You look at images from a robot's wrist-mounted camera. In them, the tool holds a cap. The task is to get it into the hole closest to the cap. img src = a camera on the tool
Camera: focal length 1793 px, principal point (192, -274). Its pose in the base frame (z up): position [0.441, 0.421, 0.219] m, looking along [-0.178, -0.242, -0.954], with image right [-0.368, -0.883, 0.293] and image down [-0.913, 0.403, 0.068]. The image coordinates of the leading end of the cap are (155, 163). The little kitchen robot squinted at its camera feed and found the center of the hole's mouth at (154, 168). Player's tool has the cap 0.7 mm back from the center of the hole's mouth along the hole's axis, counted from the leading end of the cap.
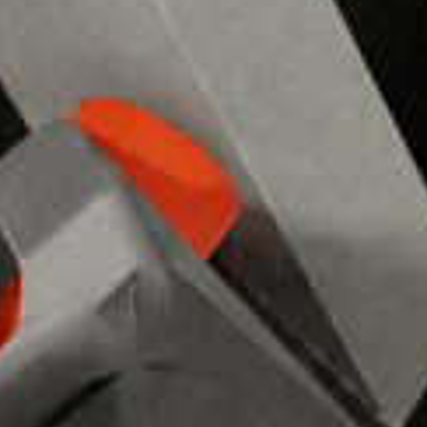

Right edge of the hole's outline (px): (231, 233)
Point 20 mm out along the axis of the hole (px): (27, 326)
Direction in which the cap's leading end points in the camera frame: [0.52, -0.64, 0.57]
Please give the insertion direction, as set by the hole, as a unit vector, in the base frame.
[0.23, -0.88, -0.42]
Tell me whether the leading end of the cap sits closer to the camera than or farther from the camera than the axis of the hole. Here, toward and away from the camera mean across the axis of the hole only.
Closer
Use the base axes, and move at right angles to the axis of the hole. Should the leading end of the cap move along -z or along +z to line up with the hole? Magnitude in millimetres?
-z, 2.2 mm
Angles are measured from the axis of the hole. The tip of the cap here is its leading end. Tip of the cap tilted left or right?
Left
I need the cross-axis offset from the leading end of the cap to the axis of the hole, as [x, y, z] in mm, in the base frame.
[-1.5, 0.6, -2.2]
